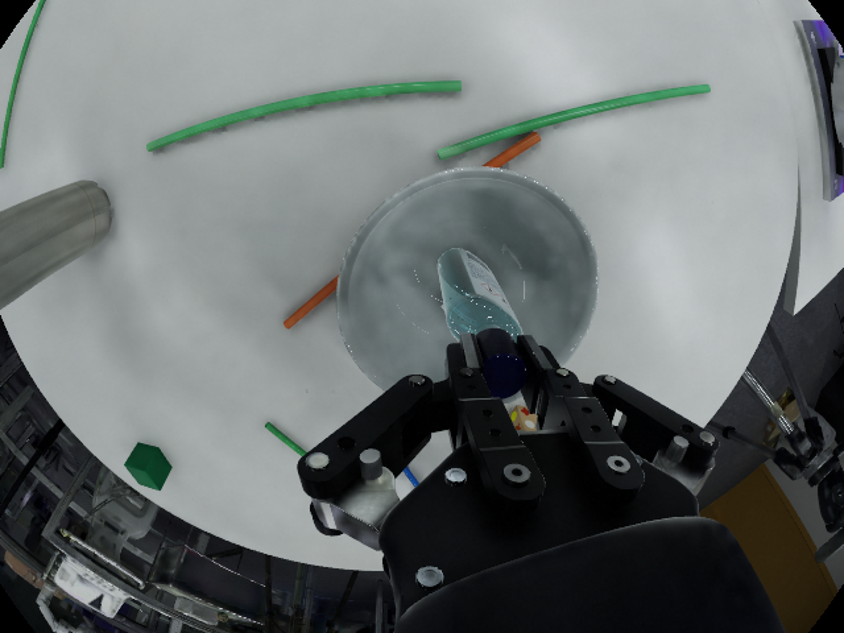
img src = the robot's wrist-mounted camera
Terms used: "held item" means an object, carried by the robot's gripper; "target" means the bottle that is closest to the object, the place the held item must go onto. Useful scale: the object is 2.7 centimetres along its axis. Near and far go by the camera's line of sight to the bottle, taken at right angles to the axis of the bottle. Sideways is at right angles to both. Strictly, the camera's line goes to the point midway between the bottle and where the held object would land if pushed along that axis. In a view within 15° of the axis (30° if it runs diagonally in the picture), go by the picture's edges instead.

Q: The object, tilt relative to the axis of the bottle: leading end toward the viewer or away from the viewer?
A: Away
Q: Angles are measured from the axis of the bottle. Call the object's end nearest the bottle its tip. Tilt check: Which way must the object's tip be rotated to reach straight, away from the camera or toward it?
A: The tip must be rotated 5° toward the camera.
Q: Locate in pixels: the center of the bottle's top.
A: (488, 336)
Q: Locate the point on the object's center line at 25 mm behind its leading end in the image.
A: (500, 377)
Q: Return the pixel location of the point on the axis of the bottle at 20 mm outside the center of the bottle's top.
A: (496, 358)
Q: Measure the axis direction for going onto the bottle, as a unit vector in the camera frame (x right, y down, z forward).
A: [-0.03, -0.48, 0.87]
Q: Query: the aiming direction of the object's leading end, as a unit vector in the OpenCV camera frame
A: [0.02, -0.42, 0.91]
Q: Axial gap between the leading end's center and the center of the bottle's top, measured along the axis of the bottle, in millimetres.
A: 11.0 mm
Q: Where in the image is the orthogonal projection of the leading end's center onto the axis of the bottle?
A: (493, 348)
